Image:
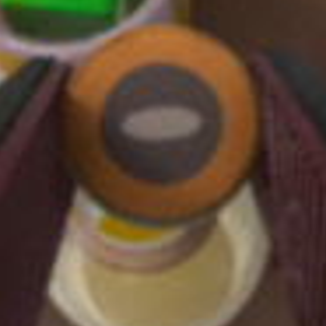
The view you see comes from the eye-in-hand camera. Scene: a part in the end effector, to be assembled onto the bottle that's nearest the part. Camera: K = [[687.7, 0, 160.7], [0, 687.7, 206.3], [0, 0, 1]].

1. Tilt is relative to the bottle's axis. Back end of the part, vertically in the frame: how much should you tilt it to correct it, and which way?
7.5°, up

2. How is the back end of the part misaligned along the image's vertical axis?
Tilted down

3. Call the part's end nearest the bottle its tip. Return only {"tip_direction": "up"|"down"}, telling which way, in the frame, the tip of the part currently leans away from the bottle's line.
{"tip_direction": "up"}

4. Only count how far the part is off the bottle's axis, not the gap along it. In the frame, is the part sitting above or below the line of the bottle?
Above

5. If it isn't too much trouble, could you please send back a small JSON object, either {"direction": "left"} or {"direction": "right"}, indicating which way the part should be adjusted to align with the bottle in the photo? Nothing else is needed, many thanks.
{"direction": "left"}

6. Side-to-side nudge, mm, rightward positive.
-5.3 mm

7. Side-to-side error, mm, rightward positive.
5.3 mm
